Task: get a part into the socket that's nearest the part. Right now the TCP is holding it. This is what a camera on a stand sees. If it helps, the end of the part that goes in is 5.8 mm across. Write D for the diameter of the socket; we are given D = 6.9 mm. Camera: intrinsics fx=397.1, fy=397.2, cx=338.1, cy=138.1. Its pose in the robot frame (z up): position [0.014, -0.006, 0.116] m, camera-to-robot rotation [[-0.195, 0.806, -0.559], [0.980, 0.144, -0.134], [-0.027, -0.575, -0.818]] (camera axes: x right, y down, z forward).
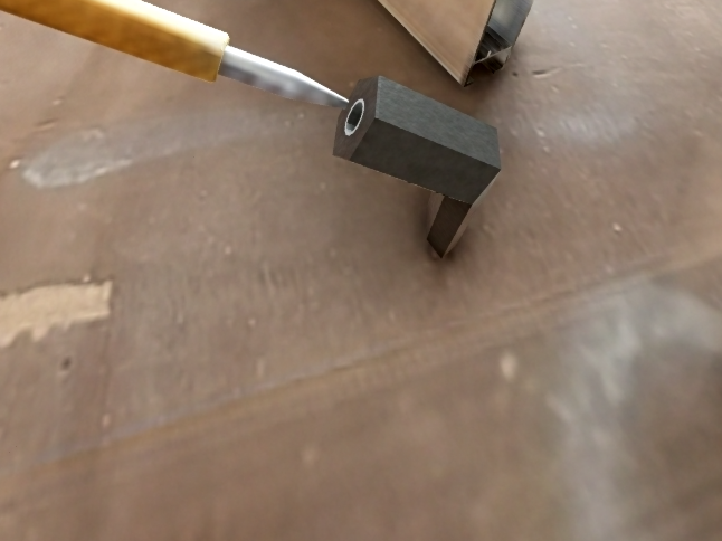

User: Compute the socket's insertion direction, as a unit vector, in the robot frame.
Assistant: [-0.09, 0.87, -0.49]

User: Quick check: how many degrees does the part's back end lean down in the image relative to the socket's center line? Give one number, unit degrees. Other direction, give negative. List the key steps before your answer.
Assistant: Leading end at [346, 104]
30 mm back along its center line: [198, 51]
If it were straight, that would be at [200, 44]
The difference has a component of 6.7 px down in the image
At about 5.51 px/mm, that's 6.7 / 5.51 = 1.2 mm
Its back end leans asin(1.2 / 30) = 2° that way, so its leading end points up in the image
Final answer: 2

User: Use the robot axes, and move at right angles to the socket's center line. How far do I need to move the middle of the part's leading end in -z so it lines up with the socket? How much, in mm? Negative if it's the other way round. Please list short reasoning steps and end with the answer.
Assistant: Move down in the image ≈ 1.8 mm, along [0.78, -0.25, -0.58]
Move away from the camera ≈ -0.9 mm, along [-0.62, -0.43, -0.65]
z: 1.8 × -0.58 + -0.9 × -0.65 = -0.5 mm
Final answer: 0.5

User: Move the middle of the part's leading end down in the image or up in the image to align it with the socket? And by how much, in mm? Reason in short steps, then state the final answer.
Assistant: Leading end at [346, 104], socket at [354, 117]
Gap along the axis ≈ 2.3 mm
Pushed straight in, it lands at [356, 108]
Its miss has a component of 8.6 px up in the image
Scale that way ≈ 4.87 px/mm
Offset = 8.6 / 4.87 = 1.8 mm
Final answer: 1.8 mm down

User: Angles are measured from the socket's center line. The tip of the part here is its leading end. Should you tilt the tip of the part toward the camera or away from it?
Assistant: away

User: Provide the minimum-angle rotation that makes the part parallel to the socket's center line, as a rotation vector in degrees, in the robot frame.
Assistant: [-4, 0, 1]
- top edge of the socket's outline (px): [360, 101]
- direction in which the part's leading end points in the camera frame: [0.91, 0.31, 0.27]
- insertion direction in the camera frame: [0.88, 0.33, 0.34]
